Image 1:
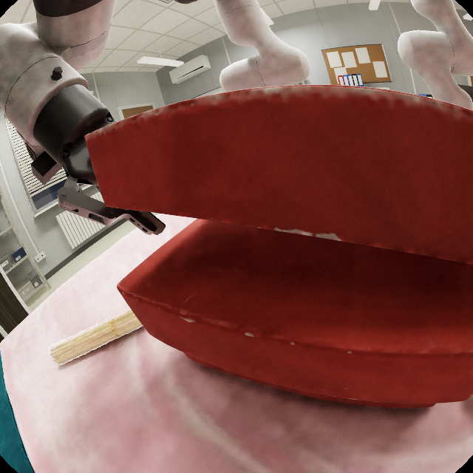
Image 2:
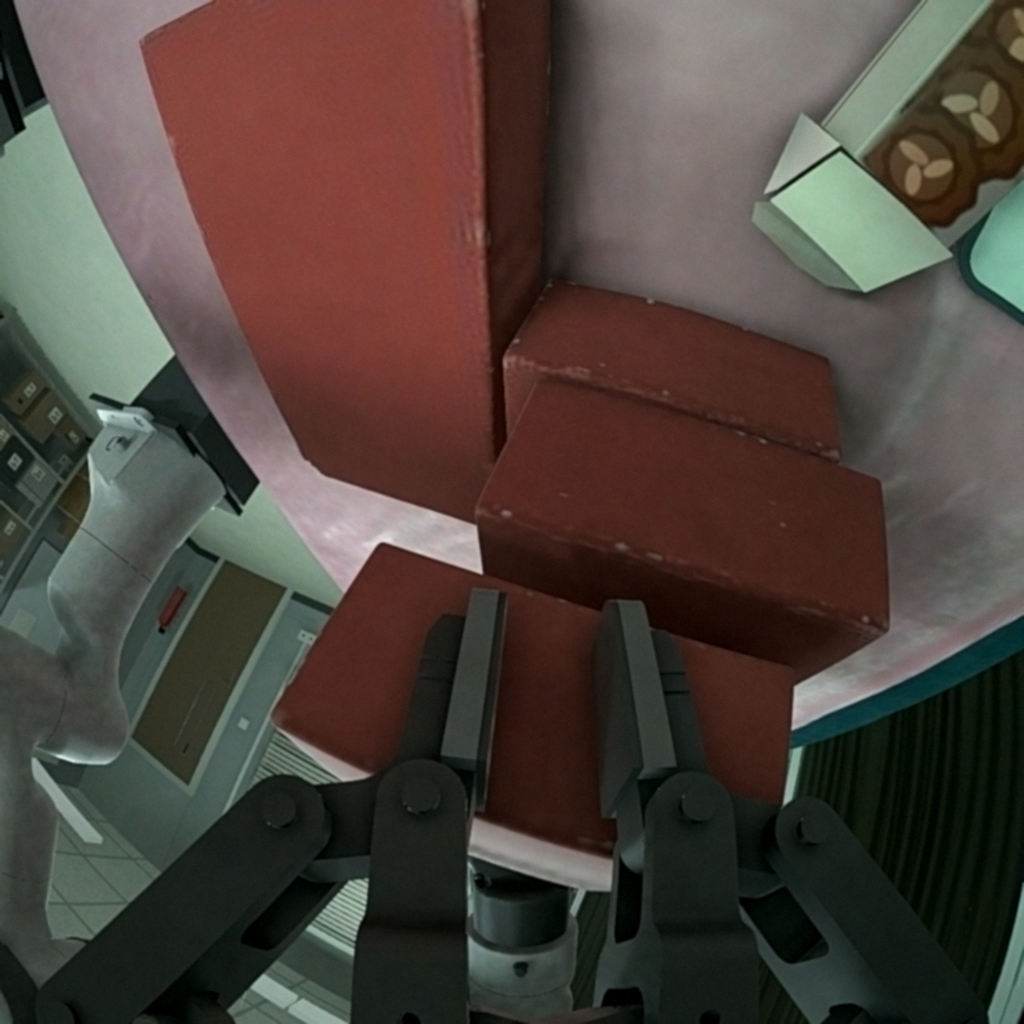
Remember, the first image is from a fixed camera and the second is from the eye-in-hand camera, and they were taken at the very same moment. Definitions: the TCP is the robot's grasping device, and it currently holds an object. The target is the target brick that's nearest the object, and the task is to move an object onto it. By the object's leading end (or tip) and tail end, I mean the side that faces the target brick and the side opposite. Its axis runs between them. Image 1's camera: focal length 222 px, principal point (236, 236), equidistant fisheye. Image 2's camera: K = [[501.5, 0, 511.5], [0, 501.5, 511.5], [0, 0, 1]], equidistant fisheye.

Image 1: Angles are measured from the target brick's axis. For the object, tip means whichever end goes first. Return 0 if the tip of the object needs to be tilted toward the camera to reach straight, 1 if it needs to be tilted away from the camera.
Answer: 0
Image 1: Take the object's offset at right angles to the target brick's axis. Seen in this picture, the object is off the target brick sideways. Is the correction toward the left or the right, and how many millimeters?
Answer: Toward the left, 6.8 mm
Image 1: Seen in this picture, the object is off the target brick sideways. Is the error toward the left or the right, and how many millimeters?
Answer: Toward the right, 6.8 mm
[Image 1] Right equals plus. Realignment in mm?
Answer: -6.8 mm
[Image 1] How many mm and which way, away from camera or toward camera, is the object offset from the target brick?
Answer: 19.9 mm away from the camera.
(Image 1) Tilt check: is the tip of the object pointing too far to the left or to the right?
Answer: left
